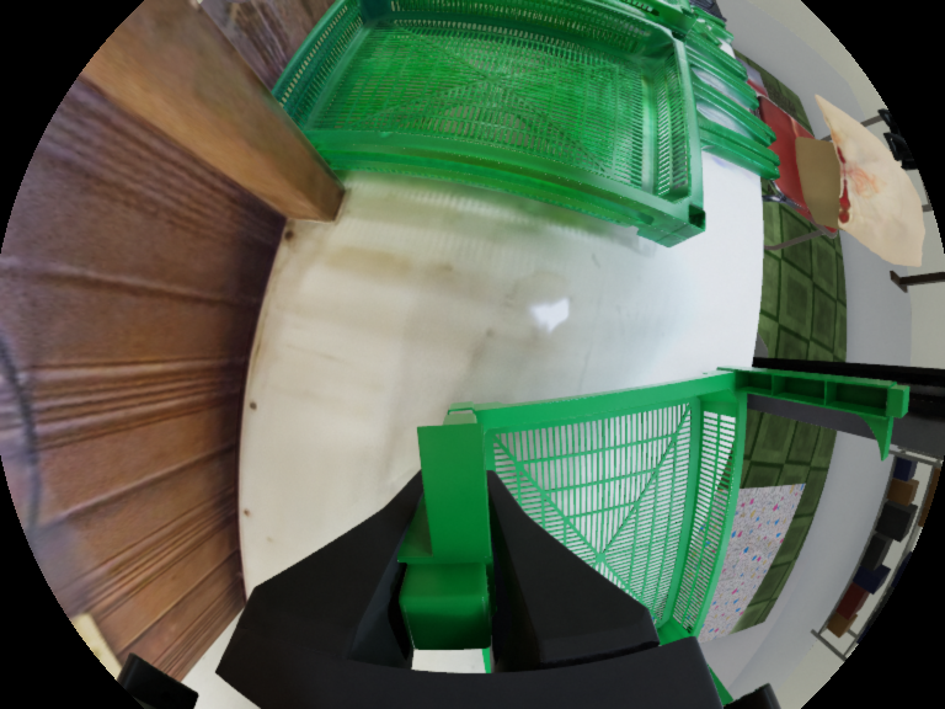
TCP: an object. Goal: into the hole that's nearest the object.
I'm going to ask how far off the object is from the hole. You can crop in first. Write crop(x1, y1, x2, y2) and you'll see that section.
crop(410, 350, 540, 480)
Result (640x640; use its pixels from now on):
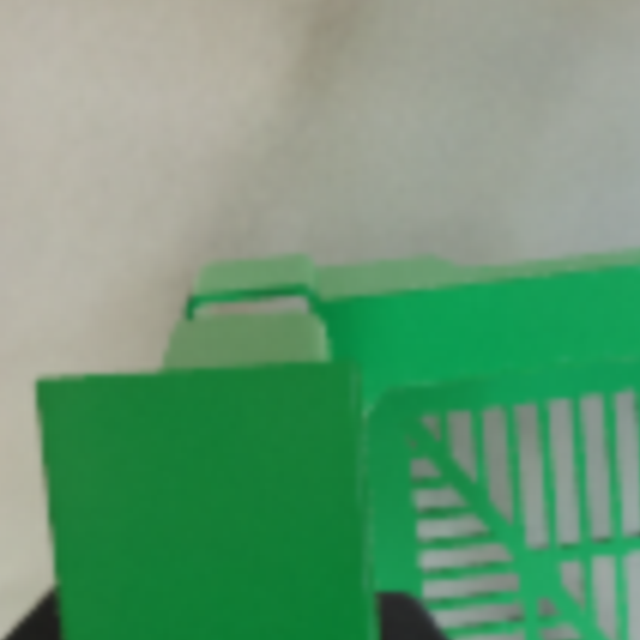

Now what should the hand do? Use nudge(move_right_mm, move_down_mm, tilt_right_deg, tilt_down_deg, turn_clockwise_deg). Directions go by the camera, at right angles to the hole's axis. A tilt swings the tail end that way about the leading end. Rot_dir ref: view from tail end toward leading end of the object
nudge(-0.2, -0.2, 0, 1, -2)

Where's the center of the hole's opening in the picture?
[256, 356]

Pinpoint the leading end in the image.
[257, 368]

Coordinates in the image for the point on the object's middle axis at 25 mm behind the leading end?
[253, 414]

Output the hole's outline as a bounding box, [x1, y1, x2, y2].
[192, 294, 320, 416]

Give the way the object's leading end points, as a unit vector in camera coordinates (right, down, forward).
[-0.01, -0.01, 1.00]

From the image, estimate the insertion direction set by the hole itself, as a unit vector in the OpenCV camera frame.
[0.00, -0.03, 1.00]

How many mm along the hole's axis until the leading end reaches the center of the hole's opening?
Hard to tell from nearly end-on: probably 0 to 16 mm. A look from the side would settle it.

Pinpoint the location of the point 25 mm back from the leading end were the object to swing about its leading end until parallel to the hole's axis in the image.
[251, 418]

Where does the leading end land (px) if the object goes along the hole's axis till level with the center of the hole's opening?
[258, 357]
